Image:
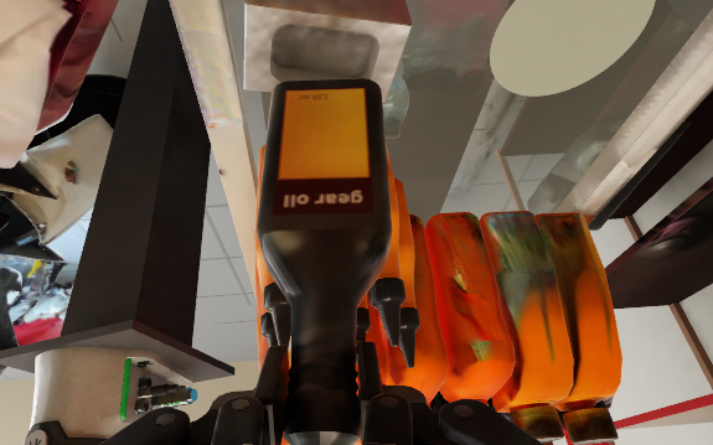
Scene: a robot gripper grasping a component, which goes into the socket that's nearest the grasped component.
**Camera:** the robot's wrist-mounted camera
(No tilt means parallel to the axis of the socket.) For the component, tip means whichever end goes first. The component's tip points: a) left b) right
b

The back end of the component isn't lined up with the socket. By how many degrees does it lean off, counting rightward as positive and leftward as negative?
-5°

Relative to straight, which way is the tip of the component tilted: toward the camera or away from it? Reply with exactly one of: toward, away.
away

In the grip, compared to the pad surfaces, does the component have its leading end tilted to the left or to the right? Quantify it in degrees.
right, 1°
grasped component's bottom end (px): (327, 103)

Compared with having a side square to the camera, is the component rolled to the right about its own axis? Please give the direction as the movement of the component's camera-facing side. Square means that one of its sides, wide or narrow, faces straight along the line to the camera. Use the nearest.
no
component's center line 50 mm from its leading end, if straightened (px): (334, 172)

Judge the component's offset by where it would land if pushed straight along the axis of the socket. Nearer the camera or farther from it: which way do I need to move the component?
Nearer the camera.

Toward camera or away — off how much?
10.5 mm away from the camera.
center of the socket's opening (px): (324, 59)
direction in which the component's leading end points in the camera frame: [0.01, -0.84, 0.54]
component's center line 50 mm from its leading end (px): (326, 171)
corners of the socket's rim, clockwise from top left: (273, 21), (383, 35), (367, 90), (268, 81)

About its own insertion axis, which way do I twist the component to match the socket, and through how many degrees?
Clockwise, through 13 degrees.

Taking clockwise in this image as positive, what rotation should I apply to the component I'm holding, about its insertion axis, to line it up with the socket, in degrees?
+13°
